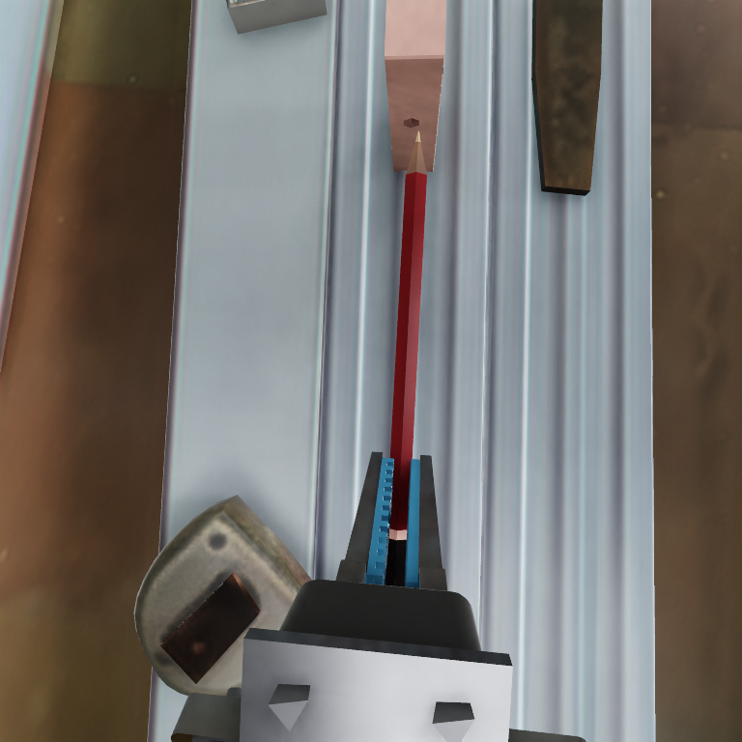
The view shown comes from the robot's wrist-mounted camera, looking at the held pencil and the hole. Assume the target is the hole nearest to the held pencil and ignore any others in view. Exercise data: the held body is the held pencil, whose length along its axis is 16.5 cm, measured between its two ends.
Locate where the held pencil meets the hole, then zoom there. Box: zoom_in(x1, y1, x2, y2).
zoom_in(290, 10, 520, 240)
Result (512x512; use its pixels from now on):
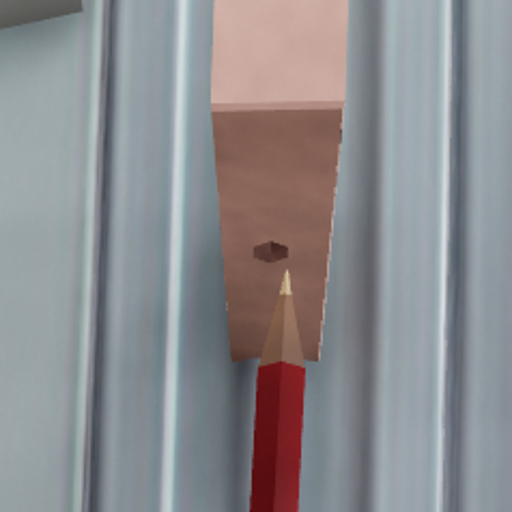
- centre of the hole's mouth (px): (270, 252)
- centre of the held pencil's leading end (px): (286, 271)
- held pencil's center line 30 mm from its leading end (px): (276, 464)
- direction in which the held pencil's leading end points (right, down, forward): [0.06, -1.00, 0.06]
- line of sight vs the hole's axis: 60.3 deg
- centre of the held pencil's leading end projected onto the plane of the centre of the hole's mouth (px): (289, 191)
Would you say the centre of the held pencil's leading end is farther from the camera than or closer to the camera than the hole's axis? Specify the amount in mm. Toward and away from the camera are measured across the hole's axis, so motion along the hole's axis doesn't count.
closer, 16.6 mm
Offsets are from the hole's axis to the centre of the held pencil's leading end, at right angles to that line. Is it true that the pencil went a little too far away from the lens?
No
